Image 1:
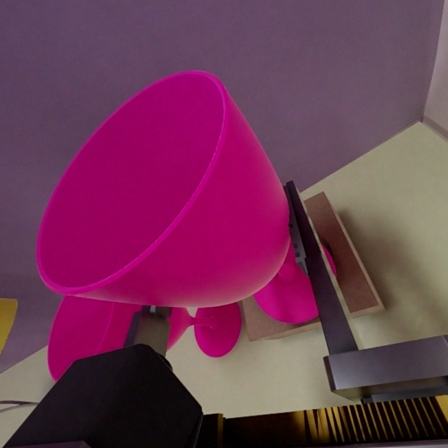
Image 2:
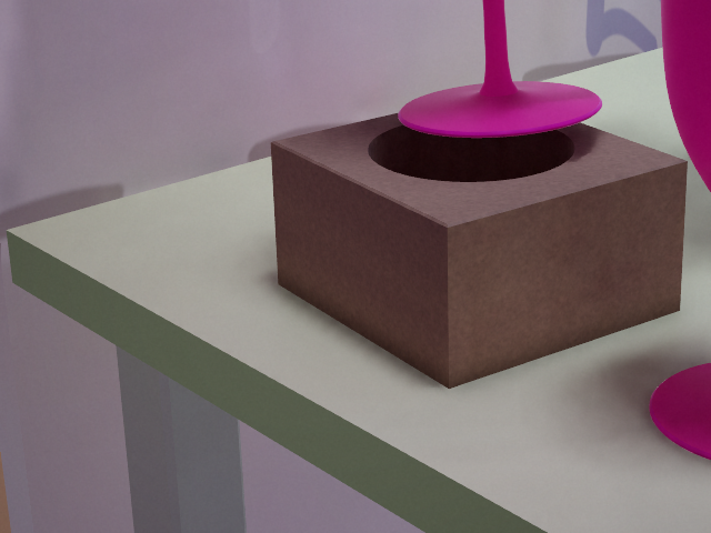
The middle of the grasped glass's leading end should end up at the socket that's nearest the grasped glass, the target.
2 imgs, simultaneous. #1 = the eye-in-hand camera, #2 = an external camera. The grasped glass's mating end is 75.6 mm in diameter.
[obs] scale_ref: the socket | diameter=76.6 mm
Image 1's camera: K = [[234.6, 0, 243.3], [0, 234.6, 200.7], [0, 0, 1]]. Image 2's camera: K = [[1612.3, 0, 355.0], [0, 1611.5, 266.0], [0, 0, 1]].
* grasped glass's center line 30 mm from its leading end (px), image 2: (495, 31)
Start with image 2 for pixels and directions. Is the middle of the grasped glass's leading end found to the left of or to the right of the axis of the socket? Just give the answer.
right
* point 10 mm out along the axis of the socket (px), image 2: (470, 121)
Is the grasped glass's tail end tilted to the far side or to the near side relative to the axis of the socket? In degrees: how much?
far side, 3°
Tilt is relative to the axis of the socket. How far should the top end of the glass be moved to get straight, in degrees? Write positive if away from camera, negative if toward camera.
-3°
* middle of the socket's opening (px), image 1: (291, 262)
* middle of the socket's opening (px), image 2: (470, 147)
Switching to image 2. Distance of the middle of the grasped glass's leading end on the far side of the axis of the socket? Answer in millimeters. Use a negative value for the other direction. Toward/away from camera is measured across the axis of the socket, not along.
+7.3
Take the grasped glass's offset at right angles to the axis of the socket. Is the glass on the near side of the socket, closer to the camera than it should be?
No
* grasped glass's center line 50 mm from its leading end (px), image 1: (266, 258)
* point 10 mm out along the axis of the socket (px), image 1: (286, 260)
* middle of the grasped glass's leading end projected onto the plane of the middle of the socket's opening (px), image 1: (294, 276)
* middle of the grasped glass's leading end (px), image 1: (289, 274)
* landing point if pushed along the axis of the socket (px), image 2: (499, 140)
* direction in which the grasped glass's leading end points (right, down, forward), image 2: [0.08, 0.94, 0.33]
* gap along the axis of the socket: 11.8 mm
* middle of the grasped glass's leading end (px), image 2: (499, 110)
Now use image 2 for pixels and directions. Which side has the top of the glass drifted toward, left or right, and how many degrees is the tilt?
Left, 3°
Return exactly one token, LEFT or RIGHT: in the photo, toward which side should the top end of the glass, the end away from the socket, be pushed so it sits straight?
RIGHT
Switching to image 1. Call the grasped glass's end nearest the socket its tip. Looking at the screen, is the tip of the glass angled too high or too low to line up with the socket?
Too low
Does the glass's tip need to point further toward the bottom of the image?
No
